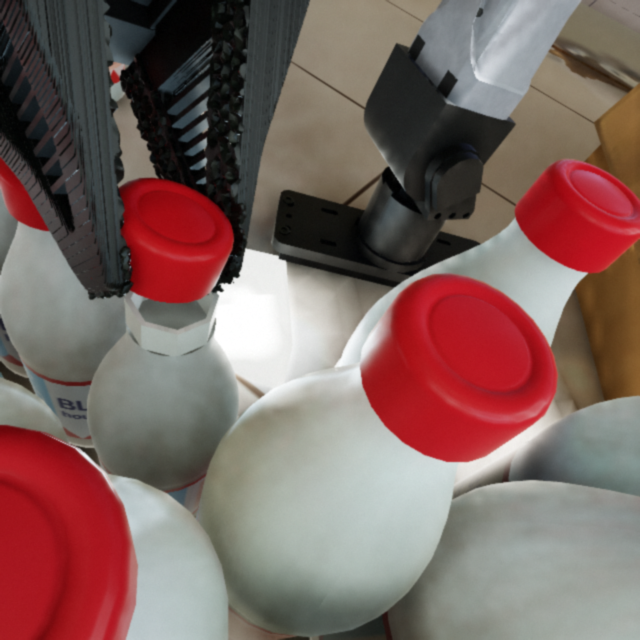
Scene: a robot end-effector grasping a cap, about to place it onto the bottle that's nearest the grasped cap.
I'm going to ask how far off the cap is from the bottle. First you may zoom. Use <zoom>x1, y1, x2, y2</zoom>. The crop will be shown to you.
<zoom>50, 150, 280, 380</zoom>
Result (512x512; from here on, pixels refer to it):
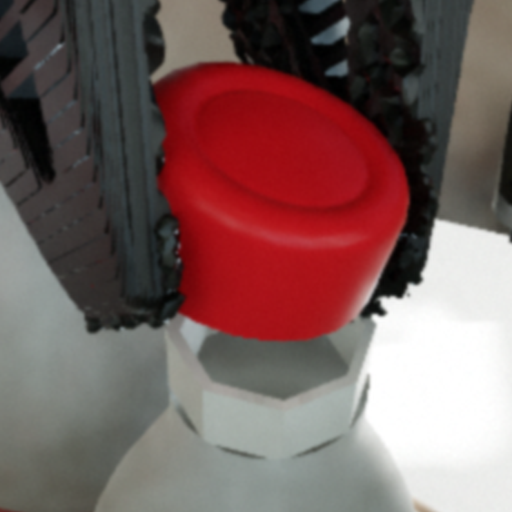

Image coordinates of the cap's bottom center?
(247, 242)

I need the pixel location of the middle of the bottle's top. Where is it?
(275, 327)

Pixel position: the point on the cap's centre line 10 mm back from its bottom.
(273, 176)

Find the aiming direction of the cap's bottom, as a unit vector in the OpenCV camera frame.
[-0.49, 0.63, 0.61]

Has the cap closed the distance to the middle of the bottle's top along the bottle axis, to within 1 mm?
No

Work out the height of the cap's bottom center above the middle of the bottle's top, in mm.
11

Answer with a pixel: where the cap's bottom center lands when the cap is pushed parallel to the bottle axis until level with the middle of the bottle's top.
(246, 303)

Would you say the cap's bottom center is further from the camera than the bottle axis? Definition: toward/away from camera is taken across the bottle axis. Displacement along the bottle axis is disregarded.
Yes

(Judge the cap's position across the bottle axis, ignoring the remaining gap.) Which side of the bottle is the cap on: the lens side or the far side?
the far side

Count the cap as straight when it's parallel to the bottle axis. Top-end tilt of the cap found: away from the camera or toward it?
The top end is tilted 5° away from the camera.

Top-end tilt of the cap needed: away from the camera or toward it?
The top end needs tilting 5° toward the camera.

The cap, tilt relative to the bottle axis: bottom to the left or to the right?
Left

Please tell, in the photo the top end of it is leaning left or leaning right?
right

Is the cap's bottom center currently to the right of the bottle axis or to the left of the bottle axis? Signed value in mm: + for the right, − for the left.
-3

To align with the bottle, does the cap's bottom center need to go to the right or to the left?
Right
